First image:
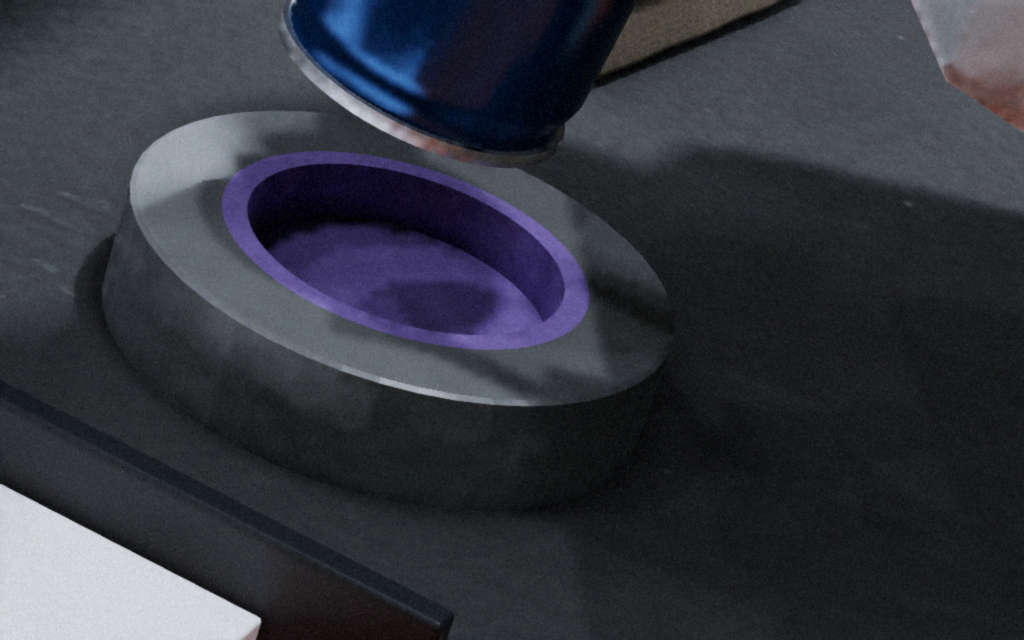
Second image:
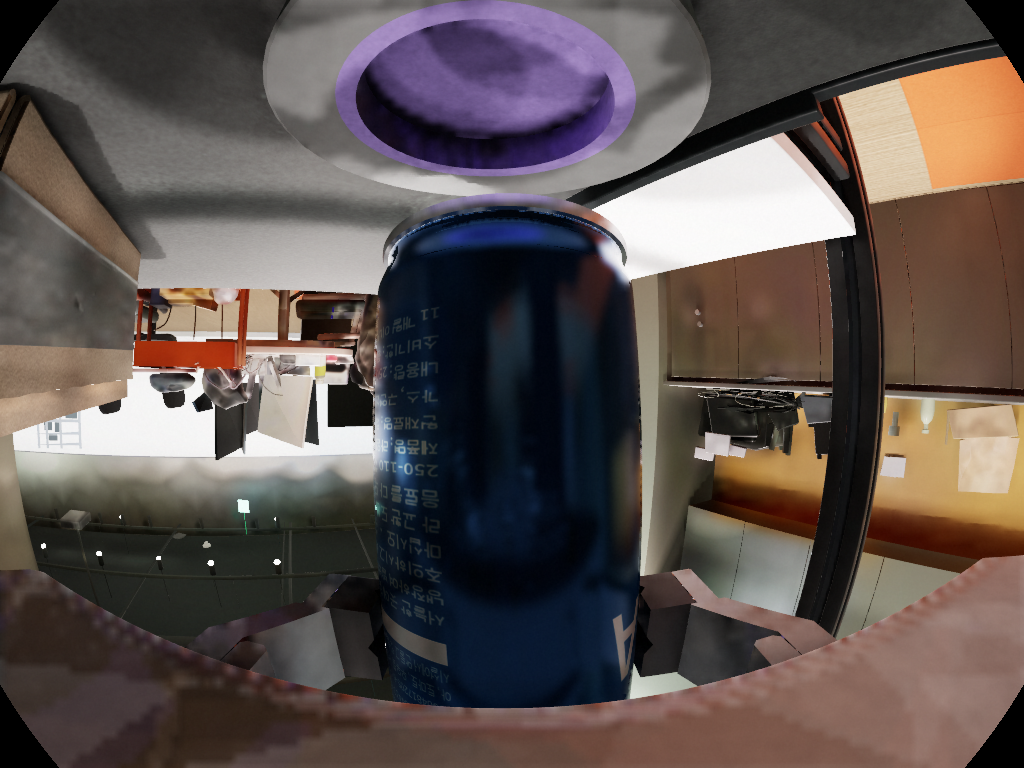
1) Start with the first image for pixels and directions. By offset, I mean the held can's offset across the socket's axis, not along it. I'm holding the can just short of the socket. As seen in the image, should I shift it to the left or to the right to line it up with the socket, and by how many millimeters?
To the right, 7 mm
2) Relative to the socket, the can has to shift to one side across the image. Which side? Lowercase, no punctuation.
right
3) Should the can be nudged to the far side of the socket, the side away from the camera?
Yes
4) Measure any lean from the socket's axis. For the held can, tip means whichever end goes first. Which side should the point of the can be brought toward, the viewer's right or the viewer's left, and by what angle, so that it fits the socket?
The viewer's right, 8°
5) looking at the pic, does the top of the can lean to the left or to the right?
right
